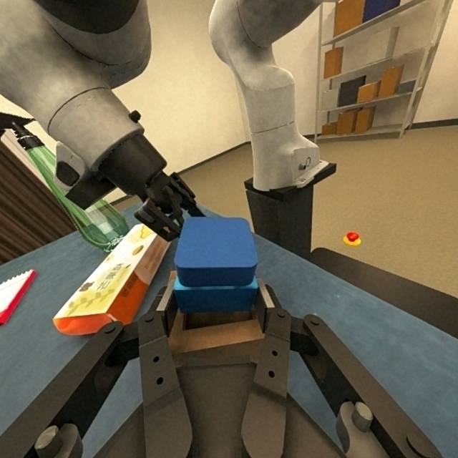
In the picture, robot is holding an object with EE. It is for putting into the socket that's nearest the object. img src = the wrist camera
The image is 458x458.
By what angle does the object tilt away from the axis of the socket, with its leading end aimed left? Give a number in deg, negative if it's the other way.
1.0
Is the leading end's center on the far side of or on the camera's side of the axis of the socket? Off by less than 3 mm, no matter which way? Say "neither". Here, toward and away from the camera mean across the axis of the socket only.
Far side
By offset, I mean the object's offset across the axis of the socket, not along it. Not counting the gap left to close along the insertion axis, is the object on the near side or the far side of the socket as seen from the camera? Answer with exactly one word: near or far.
far
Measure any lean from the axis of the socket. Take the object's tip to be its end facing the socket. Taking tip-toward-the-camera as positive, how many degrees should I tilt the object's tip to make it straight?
17.5 degrees
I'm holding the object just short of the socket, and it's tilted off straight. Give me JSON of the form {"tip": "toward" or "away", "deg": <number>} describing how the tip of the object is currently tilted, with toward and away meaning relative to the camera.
{"tip": "away", "deg": 17.5}
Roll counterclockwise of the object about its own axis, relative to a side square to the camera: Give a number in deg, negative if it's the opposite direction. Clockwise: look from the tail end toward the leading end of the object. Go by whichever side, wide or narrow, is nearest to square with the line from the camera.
0.0
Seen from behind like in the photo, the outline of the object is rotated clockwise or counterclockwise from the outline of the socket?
clockwise
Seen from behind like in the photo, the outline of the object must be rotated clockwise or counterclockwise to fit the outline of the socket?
counterclockwise
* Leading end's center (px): x=216, y=280
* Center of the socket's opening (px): x=218, y=295
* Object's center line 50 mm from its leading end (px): x=216, y=246
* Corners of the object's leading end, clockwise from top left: x=189, y=257, x=243, y=257, x=251, y=311, x=179, y=313
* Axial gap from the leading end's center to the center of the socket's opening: 13.5 mm
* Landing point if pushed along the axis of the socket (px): x=216, y=290
